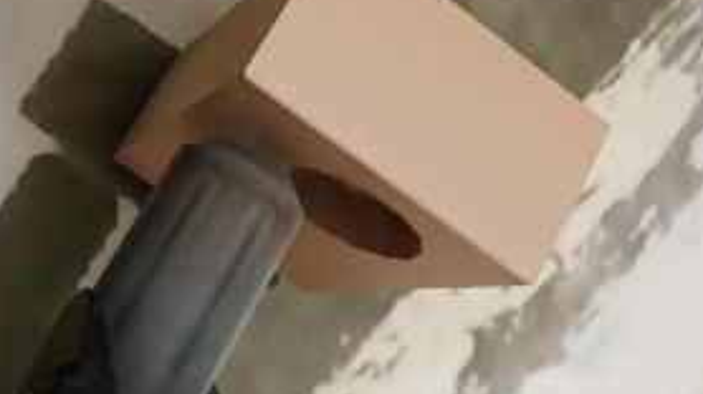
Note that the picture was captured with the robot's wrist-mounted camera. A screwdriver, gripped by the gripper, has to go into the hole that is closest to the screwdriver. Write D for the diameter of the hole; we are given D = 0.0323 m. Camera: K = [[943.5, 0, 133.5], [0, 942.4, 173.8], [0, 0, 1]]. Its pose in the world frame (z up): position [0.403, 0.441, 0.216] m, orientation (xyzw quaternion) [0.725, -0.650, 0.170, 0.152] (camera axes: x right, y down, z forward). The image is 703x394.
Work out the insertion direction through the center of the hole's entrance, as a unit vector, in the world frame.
[0.87, -0.49, 0.00]

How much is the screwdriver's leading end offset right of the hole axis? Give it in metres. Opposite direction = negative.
-0.0199

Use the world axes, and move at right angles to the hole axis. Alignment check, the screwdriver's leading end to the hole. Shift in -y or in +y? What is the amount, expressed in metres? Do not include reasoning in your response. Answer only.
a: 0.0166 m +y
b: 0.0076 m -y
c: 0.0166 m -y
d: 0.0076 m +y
c

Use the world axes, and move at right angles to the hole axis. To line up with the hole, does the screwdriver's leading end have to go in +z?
Yes

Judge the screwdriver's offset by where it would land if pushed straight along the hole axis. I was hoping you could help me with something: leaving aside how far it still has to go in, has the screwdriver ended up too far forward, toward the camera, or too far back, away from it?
forward

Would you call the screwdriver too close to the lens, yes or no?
Yes
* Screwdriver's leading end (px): (250, 166)
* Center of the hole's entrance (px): (344, 213)
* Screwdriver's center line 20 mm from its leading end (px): (198, 253)
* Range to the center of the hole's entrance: 18.7 cm
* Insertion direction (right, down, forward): [0.52, -0.81, 0.26]
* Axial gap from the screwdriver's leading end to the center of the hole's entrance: 0.0026 m
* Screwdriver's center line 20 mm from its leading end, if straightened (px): (198, 253)
